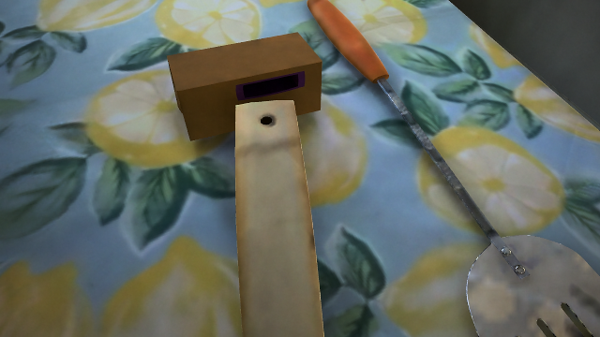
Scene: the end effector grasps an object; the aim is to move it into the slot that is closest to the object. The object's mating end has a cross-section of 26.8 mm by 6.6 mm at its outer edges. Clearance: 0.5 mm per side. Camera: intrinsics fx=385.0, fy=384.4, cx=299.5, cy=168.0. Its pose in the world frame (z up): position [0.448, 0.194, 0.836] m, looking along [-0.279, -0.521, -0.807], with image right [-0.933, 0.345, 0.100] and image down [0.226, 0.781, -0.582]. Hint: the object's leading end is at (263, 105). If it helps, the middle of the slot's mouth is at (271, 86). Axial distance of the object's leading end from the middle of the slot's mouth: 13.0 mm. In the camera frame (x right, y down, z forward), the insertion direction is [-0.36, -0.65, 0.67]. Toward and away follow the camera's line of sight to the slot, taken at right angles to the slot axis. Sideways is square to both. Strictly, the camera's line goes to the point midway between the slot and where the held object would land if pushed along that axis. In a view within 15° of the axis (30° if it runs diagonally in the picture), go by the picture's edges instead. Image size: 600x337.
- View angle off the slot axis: 35 deg
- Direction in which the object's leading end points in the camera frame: [-0.12, -0.78, 0.62]
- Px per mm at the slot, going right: 2.1
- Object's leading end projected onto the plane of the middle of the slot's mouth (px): (255, 90)
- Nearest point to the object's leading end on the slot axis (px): (280, 101)
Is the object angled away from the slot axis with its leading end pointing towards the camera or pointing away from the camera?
Towards
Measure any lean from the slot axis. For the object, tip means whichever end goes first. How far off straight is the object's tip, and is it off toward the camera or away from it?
2°, toward the camera
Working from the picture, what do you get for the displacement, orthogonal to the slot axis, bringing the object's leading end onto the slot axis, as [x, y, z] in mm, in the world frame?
[-7.8, -0.1, 0.7]
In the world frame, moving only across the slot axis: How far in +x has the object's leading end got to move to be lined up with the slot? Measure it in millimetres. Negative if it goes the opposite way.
-8
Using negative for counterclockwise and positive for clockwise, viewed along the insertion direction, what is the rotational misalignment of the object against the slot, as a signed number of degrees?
-2°
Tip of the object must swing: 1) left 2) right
1
